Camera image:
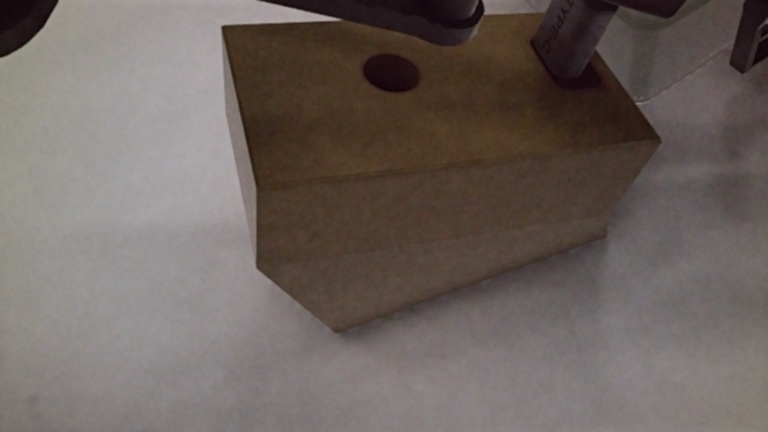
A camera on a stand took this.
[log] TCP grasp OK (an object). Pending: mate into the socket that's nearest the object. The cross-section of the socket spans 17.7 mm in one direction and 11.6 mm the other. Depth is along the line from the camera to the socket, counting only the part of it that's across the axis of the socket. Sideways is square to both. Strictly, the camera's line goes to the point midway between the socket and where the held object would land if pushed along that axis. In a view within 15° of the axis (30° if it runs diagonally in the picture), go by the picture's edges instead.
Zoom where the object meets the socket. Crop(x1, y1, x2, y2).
crop(490, 0, 660, 170)
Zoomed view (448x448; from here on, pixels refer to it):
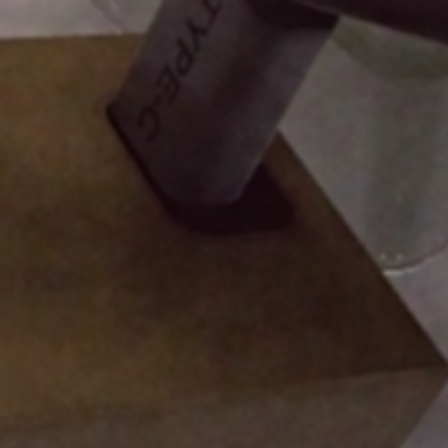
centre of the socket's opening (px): (198, 161)
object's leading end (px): (173, 151)
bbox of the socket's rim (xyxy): [93, 91, 308, 238]
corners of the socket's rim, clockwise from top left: (93, 97), (211, 91), (308, 228), (183, 238)
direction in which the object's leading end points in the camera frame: [-0.22, 0.62, 0.76]
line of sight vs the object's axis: 59°
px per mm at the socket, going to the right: 12.3
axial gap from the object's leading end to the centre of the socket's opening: 1.6 mm
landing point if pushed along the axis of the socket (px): (166, 166)
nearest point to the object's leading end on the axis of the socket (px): (205, 146)
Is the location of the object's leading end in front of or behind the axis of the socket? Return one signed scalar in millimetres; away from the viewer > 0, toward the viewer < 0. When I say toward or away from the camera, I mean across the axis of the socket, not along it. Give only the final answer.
-2.3
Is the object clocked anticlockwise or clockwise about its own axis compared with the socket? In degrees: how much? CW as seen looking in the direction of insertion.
0°
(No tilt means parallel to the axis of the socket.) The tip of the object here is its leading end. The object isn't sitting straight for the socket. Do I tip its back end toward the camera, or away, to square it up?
Toward
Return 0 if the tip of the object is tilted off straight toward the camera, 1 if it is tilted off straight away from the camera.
0
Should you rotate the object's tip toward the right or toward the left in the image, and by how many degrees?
Toward the right, 3°
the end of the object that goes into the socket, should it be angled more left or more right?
right
